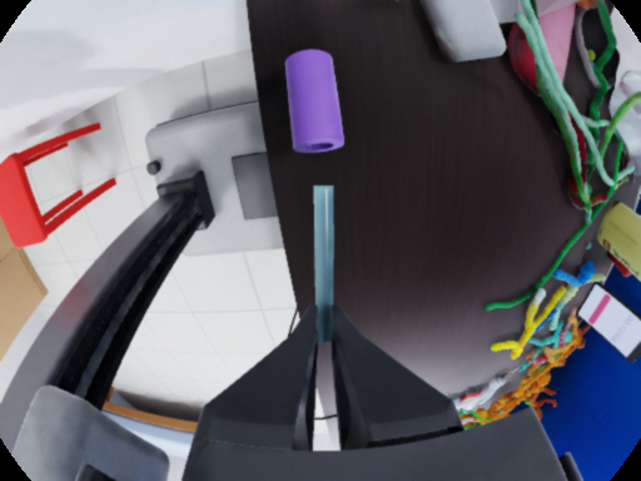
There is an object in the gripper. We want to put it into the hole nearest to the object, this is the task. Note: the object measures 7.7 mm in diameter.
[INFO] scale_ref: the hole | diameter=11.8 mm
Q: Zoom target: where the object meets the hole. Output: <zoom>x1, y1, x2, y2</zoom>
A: <zoom>210, 90, 380, 260</zoom>
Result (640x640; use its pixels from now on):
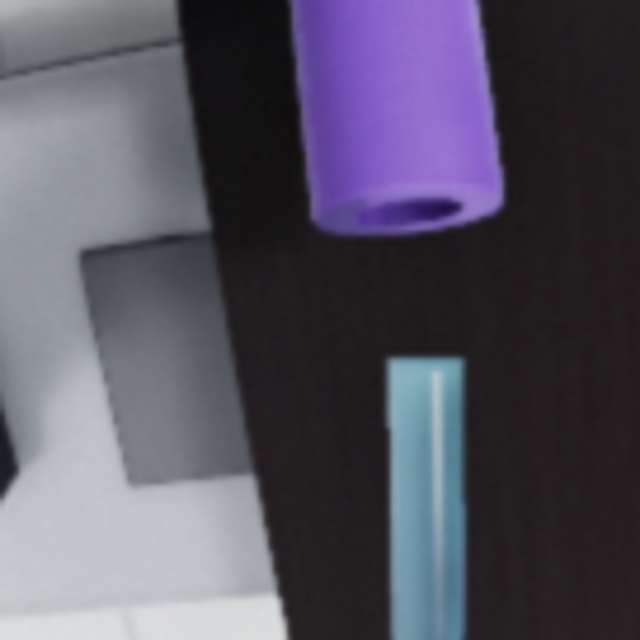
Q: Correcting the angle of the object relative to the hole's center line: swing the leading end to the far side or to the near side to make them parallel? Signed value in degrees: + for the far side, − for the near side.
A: +4
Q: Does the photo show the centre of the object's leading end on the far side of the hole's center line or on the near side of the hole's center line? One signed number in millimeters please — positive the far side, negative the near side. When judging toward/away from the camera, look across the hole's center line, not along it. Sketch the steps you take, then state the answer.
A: Leading end at (425, 359), hole at (408, 213)
Gap along the axis ≈ 15.7 mm
Pushed straight in, it lands at (409, 214)
Its miss has a component of 1.0 px to the far side
Scale that way ≈ 2.13 px/mm
Offset = 1.0 / 2.13 = 0.5 mm
Answer: +0.5
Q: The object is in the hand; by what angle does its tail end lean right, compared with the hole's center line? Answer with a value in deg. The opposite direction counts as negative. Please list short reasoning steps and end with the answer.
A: Leading end at (425, 359)
20 mm back along its center line: (427, 548)
If it were straight, that would be at (447, 548)
The difference has a component of 19.5 px left
At about 9.44 px/mm, that's 19.5 / 9.44 = 2.1 mm
Its tail end leans asin(2.1 / 20) = 6° that way, so its leading end points right
Answer: -6
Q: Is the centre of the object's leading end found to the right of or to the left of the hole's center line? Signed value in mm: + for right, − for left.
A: 0.0
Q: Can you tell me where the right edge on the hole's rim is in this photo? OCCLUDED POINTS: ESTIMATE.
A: (464, 207)
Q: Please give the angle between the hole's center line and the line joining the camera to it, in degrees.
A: 77
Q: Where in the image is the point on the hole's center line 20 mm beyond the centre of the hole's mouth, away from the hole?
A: (430, 399)
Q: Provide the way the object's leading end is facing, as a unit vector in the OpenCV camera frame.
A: [-0.01, -0.98, -0.20]
